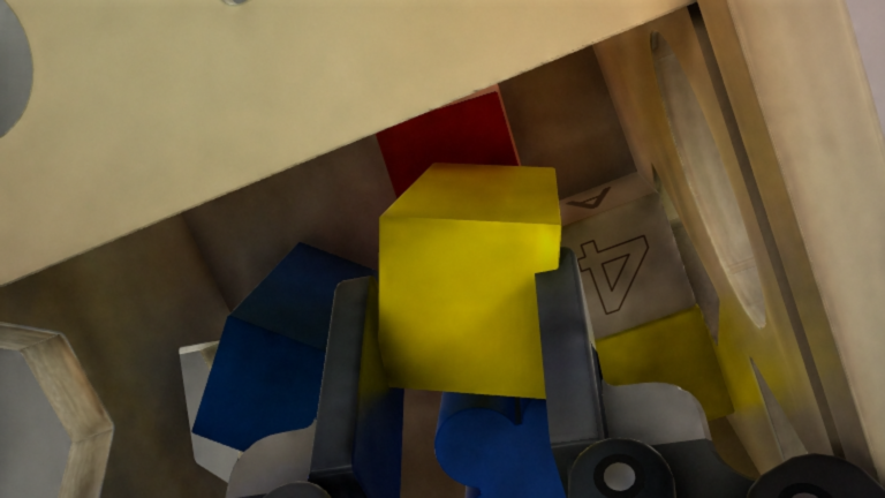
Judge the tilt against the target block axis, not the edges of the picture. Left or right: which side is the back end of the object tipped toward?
Left
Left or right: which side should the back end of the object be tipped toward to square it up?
Right
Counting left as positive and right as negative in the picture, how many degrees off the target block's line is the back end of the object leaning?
3°
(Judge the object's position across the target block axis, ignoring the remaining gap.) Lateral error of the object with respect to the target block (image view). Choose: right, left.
Right
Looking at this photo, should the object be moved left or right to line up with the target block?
It should be moved left.
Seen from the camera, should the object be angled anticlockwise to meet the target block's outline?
Yes
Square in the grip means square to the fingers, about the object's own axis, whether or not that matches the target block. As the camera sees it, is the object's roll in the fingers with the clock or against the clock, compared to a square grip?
with the clock
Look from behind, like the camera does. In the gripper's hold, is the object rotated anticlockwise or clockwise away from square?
It's rotated clockwise by 14 degrees.
